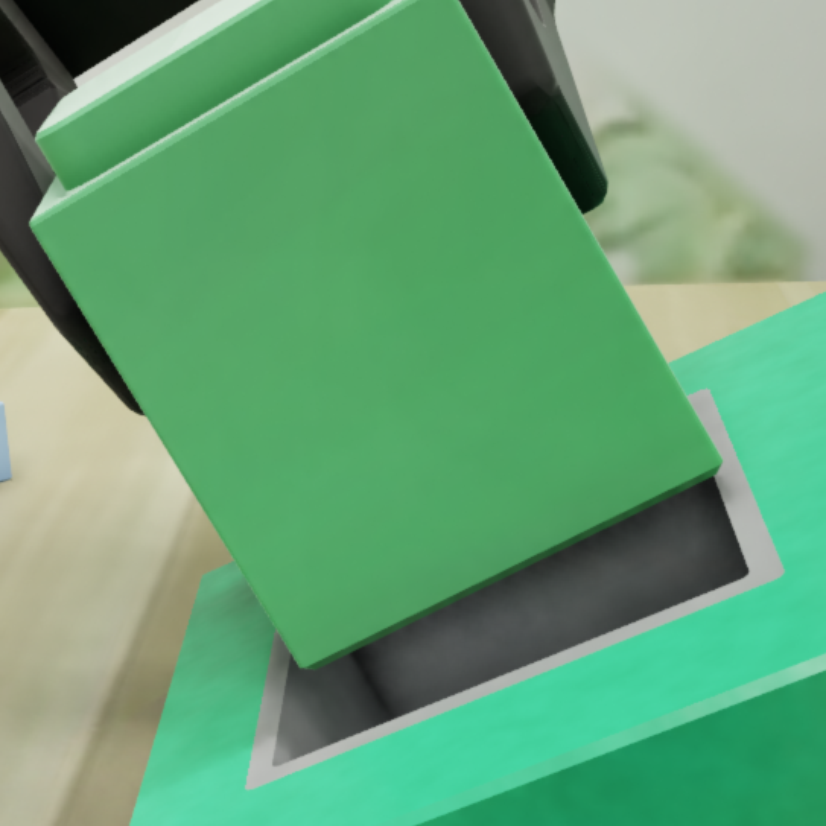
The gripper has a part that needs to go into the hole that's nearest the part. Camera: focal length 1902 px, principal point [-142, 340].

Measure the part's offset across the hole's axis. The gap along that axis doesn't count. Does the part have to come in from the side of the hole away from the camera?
Yes
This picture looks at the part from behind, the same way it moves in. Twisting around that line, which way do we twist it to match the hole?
Clockwise.
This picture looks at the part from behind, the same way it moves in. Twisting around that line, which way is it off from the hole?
Counterclockwise.
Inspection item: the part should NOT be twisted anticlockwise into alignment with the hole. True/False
True
